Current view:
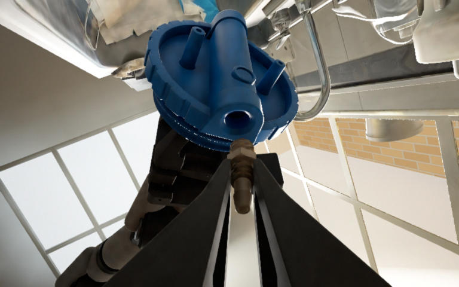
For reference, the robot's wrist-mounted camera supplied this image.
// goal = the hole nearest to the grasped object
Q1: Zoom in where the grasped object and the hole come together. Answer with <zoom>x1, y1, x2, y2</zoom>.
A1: <zoom>150, 70, 300, 220</zoom>
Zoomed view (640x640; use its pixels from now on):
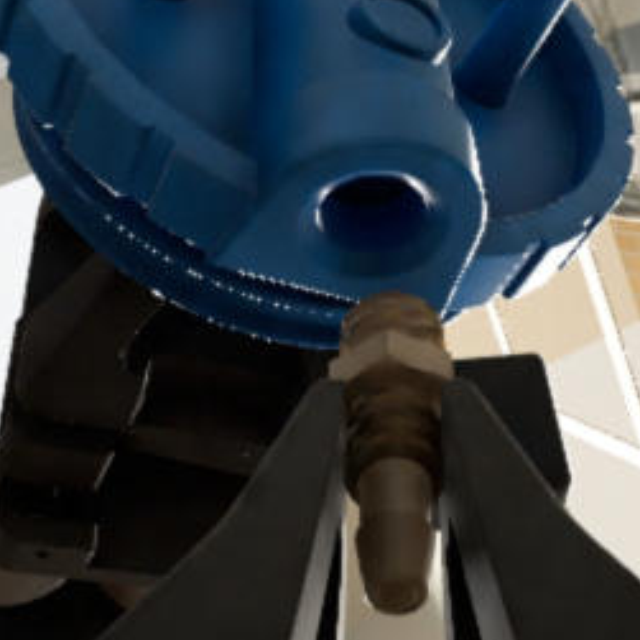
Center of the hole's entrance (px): (373, 227)
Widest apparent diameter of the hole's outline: 139 px
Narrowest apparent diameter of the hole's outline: 97 px
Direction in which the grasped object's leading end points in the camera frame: [0.03, -0.54, 0.84]
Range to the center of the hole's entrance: 12.9 cm

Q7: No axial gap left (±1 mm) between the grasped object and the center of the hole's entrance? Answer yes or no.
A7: No
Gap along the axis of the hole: 6 mm
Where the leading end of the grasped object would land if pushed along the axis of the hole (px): (388, 295)

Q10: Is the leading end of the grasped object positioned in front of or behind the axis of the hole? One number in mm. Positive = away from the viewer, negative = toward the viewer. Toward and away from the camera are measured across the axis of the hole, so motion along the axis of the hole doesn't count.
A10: 13

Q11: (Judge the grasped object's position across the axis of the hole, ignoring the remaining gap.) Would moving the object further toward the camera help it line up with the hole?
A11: Yes

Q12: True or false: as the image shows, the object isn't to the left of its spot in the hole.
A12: True

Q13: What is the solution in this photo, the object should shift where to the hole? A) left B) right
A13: A

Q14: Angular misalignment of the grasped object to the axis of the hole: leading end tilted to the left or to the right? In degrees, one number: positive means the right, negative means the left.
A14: 3

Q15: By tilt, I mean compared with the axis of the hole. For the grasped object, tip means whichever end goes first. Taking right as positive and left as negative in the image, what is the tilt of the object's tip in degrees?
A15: 3°

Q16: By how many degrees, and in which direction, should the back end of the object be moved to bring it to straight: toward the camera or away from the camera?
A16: 18°, away from the camera

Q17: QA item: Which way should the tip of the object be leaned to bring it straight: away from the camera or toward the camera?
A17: The tip should be leaned 18° toward the camera.
